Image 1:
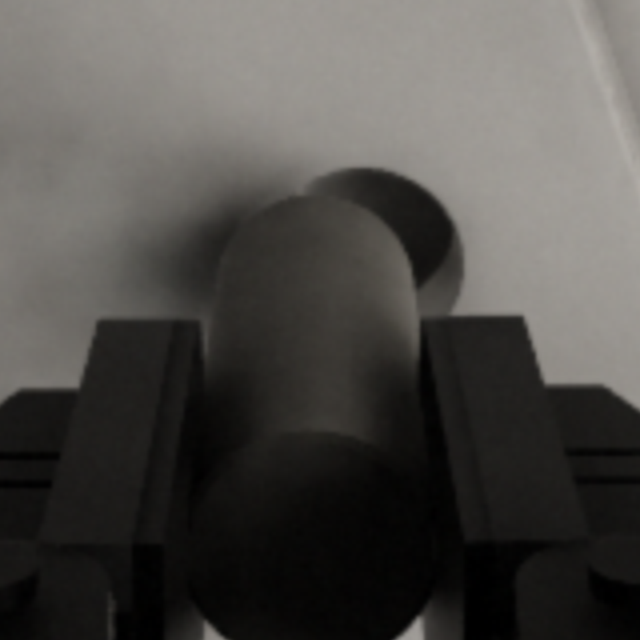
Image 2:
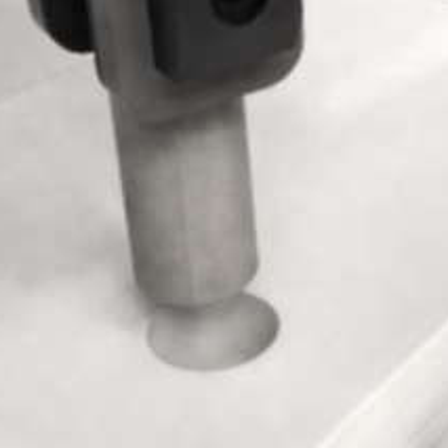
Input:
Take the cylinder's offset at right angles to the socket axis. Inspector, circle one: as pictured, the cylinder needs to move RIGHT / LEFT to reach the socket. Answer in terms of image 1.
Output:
Right
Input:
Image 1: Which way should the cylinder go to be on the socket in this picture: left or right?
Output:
right
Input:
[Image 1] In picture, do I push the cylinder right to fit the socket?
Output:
Yes
